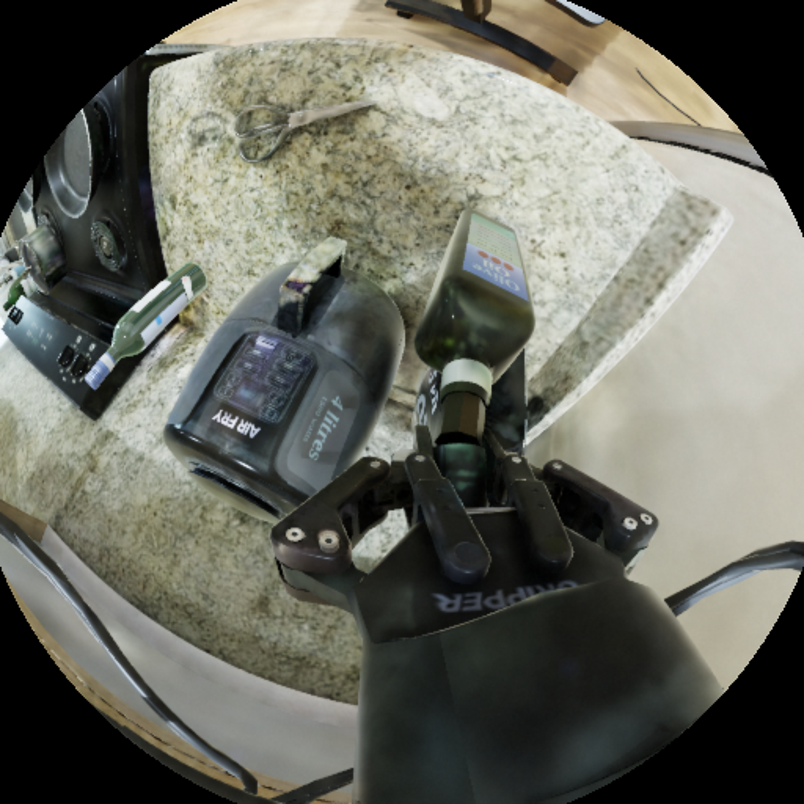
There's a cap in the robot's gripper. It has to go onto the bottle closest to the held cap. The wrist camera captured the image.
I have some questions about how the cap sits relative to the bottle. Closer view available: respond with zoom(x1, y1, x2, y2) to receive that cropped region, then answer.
zoom(380, 380, 540, 540)
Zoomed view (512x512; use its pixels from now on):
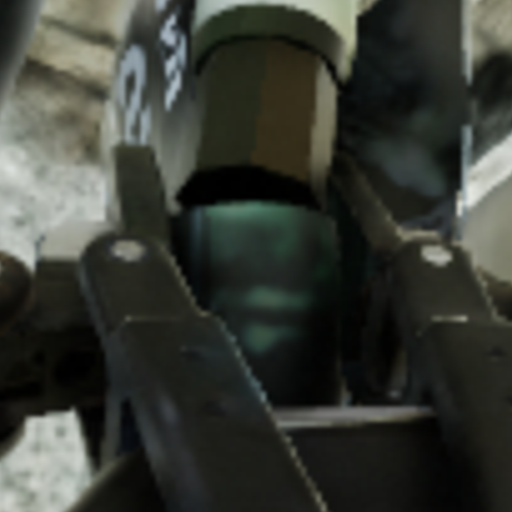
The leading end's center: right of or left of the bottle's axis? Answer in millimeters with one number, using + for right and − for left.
0
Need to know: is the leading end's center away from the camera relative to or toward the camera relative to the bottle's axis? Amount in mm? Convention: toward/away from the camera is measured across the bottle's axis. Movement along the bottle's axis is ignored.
0 mm
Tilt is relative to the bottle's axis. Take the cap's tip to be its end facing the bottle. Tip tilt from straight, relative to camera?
14° toward the camera.
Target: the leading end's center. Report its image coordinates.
(242, 231)
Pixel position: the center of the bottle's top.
(248, 206)
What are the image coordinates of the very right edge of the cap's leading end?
(336, 229)
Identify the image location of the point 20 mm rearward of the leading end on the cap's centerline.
(244, 353)
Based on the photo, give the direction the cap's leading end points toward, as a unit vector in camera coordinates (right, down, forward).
[0.04, -0.90, 0.44]
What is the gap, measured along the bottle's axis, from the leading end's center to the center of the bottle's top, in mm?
5 mm
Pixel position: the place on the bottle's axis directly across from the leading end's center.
(245, 231)
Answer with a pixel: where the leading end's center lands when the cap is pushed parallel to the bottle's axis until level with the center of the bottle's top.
(246, 206)
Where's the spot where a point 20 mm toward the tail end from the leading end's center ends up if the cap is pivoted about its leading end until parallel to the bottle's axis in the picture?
(223, 343)
